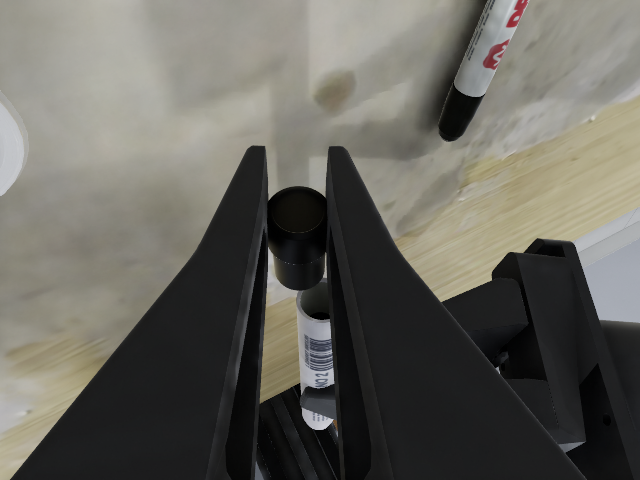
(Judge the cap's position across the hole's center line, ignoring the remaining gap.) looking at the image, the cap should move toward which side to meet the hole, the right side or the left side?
the right side
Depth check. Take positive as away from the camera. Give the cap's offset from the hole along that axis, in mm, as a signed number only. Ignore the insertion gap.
-3.8
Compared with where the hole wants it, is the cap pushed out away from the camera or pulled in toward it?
Pulled in
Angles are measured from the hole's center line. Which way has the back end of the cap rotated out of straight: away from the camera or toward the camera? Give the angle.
Toward the camera, 1.7°
